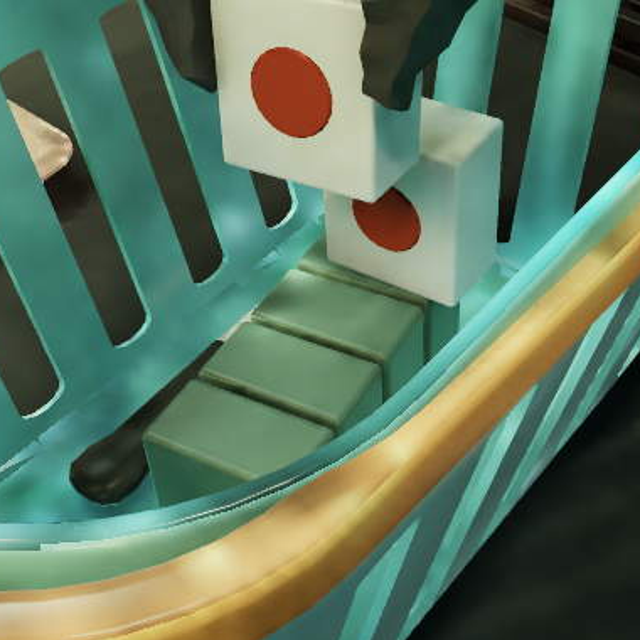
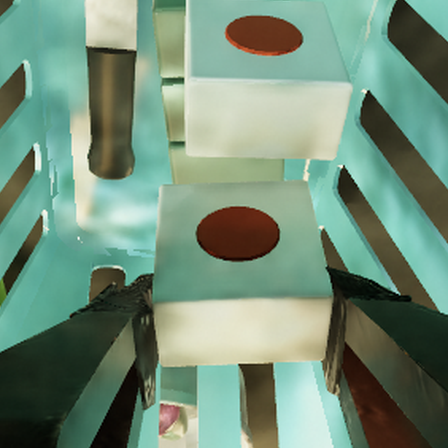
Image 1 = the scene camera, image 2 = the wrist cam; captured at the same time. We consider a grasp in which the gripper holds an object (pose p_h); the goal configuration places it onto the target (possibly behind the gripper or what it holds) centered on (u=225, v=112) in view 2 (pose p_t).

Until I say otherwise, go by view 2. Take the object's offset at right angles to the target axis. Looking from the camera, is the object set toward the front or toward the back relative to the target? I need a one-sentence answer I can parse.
It is set toward the back.
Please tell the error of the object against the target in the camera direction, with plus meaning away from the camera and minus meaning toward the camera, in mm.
+2.1 mm
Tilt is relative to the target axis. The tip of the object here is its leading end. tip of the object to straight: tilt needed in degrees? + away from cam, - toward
-4°
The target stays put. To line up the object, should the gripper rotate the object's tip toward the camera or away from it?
Rotate the tip 4° toward the camera.
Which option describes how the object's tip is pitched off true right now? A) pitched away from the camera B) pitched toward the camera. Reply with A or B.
A
